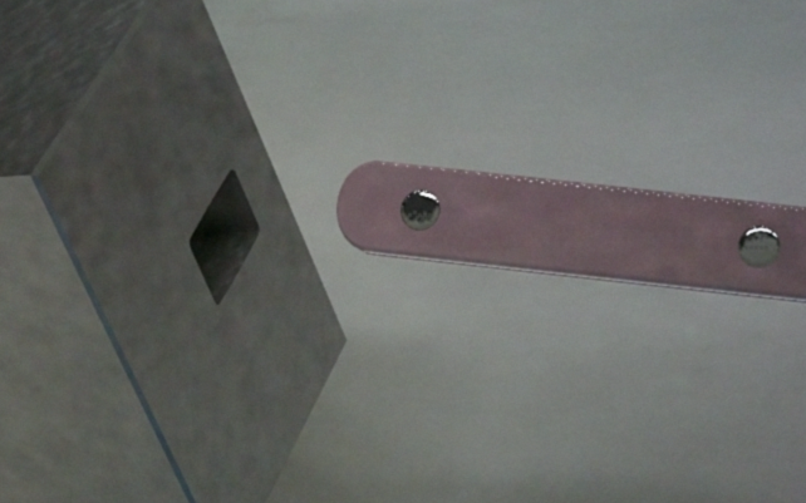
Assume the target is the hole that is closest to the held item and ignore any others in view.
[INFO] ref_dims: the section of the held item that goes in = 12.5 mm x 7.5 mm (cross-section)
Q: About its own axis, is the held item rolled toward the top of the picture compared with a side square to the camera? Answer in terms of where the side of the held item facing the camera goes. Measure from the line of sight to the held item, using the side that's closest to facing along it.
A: yes

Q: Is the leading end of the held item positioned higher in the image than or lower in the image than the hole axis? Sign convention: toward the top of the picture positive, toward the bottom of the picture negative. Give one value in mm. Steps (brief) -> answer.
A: Leading end at (342, 205), hole at (225, 236)
Gap along the axis ≈ 18.9 mm
Pushed straight in, it lands at (223, 211)
Its miss has a component of 25.0 px toward the top of the picture
Scale that way ≈ 7.1 px/mm
Offset = 25.0 / 7.1 = 3.5 mm
So: 3.5

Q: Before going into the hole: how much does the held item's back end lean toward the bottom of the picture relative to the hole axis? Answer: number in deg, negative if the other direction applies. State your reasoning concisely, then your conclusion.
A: Leading end at (342, 205)
50 mm back along its center line: (704, 244)
If it were straight, that would be at (687, 187)
The difference has a component of 58.1 px toward the bottom of the picture
At about 7.67 px/mm, that's 58.1 / 7.67 = 7.6 mm
Its back end leans asin(7.6 / 50) = 9° that way, so its leading end points toward the top of the picture
So: 9

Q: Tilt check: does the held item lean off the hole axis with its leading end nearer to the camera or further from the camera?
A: nearer

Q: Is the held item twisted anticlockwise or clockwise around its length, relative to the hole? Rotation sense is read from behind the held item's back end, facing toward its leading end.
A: anticlockwise

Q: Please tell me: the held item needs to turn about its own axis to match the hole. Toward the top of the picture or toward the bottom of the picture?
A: up
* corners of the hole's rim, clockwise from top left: (232, 164), (261, 231), (217, 308), (187, 241)
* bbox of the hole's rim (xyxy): [187, 164, 261, 308]
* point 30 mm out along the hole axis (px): (417, 227)
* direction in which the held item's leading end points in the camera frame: [-0.96, -0.09, 0.28]
